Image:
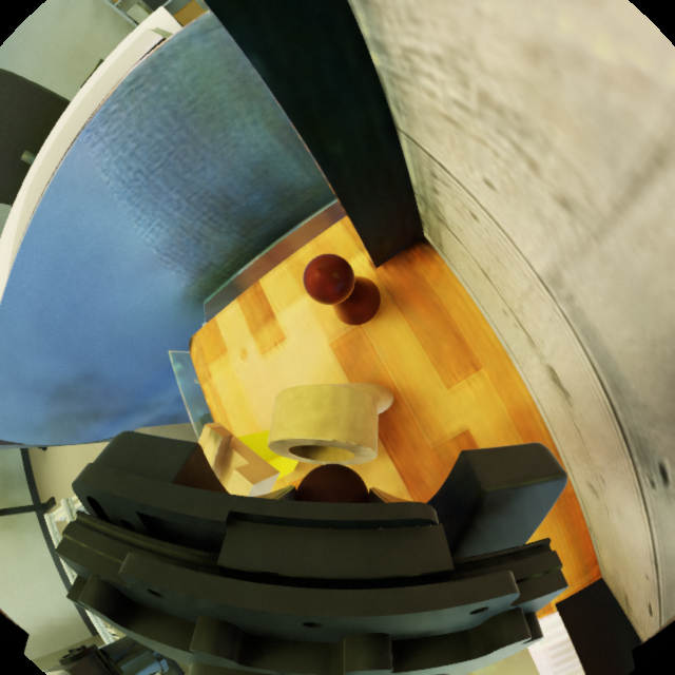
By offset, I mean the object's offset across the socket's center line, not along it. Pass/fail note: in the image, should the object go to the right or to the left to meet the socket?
To the left
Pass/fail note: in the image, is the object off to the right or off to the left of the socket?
Off to the right
